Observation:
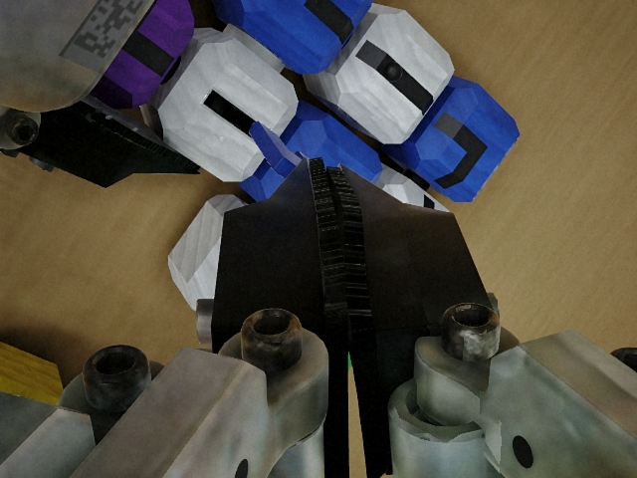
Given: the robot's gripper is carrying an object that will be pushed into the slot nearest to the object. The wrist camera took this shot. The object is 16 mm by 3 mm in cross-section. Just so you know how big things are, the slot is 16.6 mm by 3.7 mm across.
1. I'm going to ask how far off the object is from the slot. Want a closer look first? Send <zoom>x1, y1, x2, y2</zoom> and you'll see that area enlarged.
<zoom>110, 0, 320, 210</zoom>
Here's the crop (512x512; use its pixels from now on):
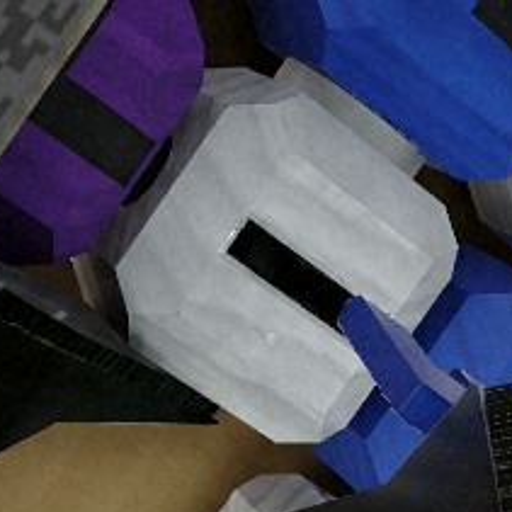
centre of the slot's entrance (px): [307, 285]
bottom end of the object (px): [411, 349]
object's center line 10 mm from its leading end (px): [444, 394]
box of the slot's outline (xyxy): [227, 218, 383, 349]
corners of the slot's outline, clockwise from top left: [251, 218], [383, 316], [360, 349], [227, 253]
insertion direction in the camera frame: [-0.43, -0.37, 0.83]
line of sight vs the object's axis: 25°
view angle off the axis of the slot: 24°
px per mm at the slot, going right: 10.0
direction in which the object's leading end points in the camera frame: [-0.29, -0.45, 0.84]
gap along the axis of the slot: 28 mm
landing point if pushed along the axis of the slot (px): [299, 272]
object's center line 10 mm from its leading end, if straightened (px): [461, 383]
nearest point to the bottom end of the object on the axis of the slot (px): [420, 364]
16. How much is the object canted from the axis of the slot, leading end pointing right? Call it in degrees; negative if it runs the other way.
+8
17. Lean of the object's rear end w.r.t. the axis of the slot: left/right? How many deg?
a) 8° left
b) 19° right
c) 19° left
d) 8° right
a
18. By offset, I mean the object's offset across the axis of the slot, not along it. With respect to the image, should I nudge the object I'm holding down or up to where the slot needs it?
down
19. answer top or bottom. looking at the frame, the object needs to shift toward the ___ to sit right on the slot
bottom
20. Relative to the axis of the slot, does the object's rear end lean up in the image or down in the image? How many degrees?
4° down
